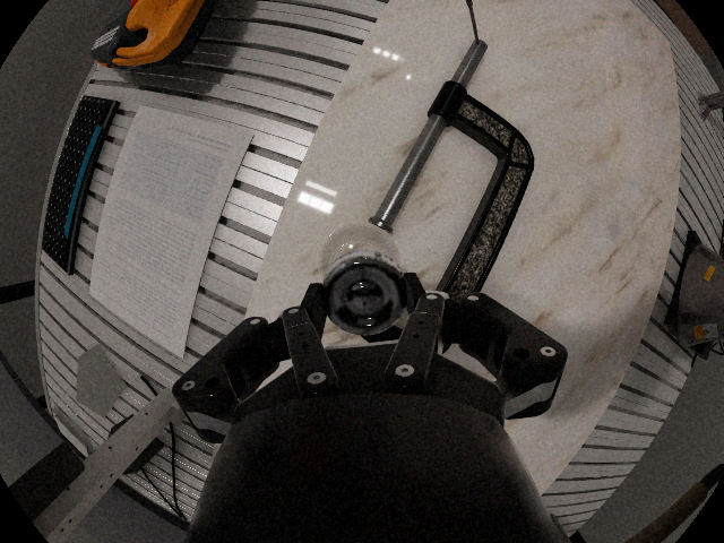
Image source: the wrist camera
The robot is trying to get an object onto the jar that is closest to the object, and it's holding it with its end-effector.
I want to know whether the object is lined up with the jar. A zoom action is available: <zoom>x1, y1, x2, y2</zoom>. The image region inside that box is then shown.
<zoom>310, 210, 460, 360</zoom>
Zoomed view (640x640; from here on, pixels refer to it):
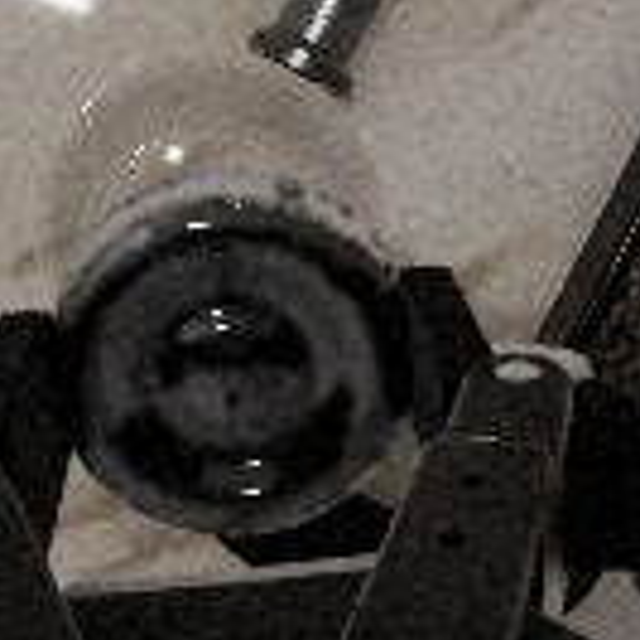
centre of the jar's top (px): (209, 256)
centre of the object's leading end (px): (231, 340)
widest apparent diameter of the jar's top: 266 px
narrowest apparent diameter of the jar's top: 259 px
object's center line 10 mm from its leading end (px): (231, 368)
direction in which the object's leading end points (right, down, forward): [0.01, -0.32, 0.95]
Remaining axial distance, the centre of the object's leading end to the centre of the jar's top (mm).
Can't tell exactly when looking along the axis: probably 27 to 50 mm. A side view would help.
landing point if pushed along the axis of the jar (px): (228, 296)
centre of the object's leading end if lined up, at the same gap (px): (208, 292)
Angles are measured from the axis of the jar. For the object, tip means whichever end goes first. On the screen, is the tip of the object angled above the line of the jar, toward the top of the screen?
Yes
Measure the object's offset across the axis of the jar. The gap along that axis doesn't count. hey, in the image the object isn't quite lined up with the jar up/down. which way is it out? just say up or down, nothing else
down
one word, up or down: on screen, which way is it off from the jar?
down
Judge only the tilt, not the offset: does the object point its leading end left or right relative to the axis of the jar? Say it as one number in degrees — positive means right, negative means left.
1
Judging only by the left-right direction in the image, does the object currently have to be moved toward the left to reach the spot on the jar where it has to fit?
Yes
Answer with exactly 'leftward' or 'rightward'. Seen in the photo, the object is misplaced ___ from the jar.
rightward
